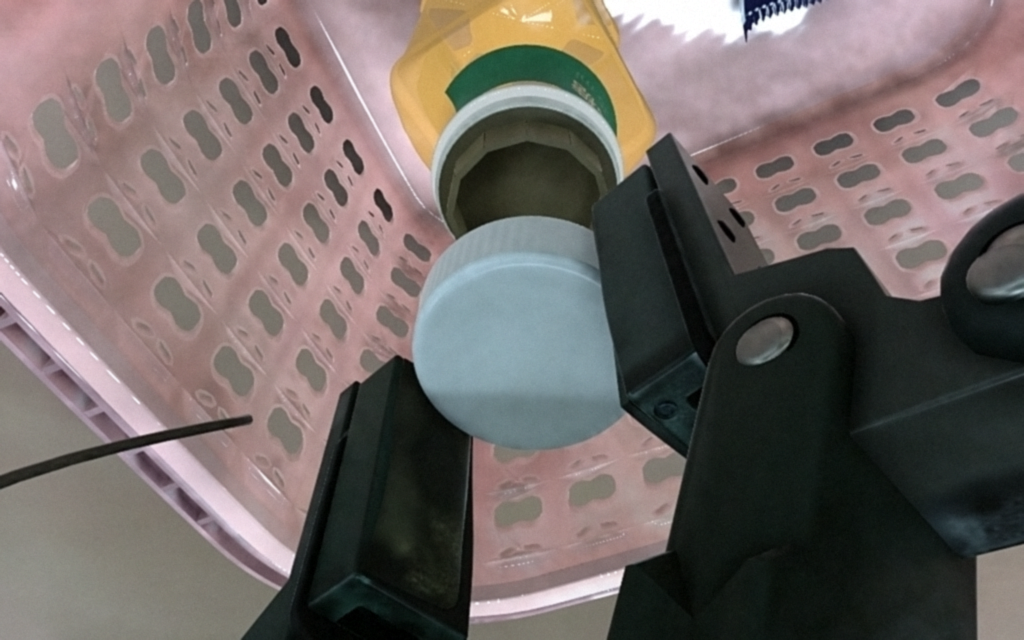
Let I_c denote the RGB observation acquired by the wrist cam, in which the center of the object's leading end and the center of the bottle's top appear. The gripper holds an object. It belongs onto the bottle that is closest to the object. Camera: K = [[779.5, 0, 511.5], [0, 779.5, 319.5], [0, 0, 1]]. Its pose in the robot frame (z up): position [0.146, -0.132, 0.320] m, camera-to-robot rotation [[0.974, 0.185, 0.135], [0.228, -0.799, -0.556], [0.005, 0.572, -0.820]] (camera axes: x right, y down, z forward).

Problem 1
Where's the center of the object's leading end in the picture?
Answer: (533, 319)
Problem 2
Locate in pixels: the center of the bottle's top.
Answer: (528, 212)
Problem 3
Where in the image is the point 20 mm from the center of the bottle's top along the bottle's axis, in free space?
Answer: (531, 263)
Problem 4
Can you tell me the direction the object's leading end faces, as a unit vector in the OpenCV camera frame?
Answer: [0.06, -0.52, 0.85]
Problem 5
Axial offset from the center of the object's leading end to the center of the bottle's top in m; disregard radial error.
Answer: 0.0323 m
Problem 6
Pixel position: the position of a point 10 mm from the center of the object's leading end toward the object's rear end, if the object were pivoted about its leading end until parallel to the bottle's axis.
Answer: (534, 355)
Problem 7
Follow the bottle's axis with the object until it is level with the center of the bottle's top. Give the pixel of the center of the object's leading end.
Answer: (528, 230)
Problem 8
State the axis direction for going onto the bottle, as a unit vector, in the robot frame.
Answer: [0.00, 0.00, -1.00]
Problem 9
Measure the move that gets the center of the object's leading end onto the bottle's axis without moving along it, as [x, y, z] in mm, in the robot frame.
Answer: [-1.0, 3.8, 0.0]
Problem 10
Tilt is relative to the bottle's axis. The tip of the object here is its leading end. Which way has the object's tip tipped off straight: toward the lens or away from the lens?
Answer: Away from the lens, by 3.8°.
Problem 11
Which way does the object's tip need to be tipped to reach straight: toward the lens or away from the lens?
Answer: Toward the lens, by 3.8°.
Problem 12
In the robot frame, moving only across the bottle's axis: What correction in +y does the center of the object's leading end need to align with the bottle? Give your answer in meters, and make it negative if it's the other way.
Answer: 0.0038
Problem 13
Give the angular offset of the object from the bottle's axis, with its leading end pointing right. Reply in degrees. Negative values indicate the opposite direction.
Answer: 3.6
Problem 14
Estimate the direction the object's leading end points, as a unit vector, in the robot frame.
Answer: [0.08, -0.05, -1.00]
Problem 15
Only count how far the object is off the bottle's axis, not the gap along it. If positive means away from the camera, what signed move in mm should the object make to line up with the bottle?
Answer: -3.9 mm
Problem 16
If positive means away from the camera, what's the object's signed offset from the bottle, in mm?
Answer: +3.9 mm
